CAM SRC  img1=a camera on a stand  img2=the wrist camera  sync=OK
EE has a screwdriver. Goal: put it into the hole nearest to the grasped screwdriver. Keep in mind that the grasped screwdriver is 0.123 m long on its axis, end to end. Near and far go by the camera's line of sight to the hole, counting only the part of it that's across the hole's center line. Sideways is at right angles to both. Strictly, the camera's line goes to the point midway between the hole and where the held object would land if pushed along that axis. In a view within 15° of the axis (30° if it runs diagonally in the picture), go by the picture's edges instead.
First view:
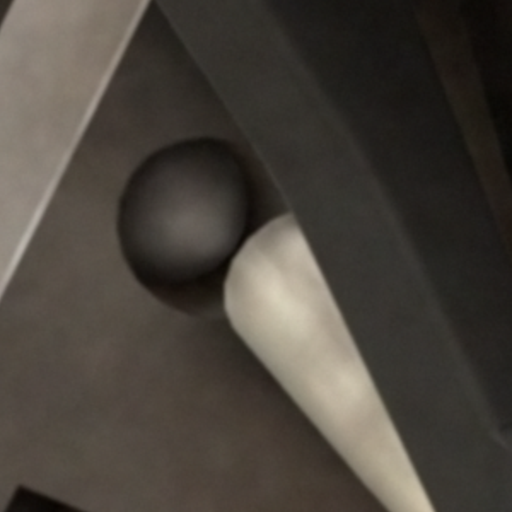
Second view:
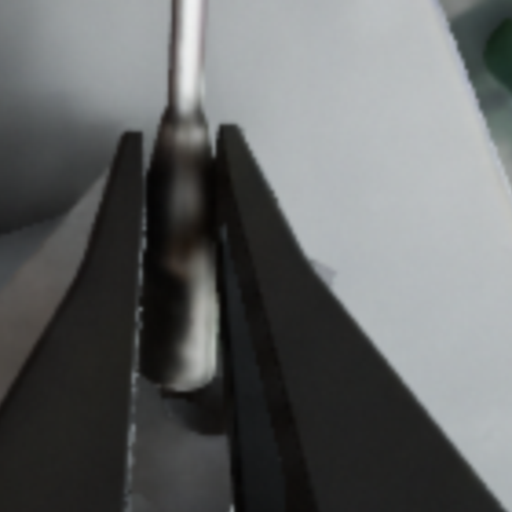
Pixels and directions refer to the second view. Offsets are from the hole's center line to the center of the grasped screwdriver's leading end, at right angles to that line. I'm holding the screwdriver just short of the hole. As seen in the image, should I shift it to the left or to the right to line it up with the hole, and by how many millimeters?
To the right, 7 mm
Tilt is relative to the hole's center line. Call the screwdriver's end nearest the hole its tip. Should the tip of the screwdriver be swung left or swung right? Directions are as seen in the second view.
It should be swung left.
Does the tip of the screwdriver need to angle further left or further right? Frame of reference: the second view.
Further left
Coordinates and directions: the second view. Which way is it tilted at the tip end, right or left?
right
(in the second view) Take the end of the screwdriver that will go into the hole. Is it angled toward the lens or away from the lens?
Toward the lens
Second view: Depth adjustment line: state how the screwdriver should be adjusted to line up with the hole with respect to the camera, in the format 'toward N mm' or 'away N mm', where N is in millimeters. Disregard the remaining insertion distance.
toward 1 mm
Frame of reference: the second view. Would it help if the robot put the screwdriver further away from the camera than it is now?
No
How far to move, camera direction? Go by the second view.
1 mm toward the camera.
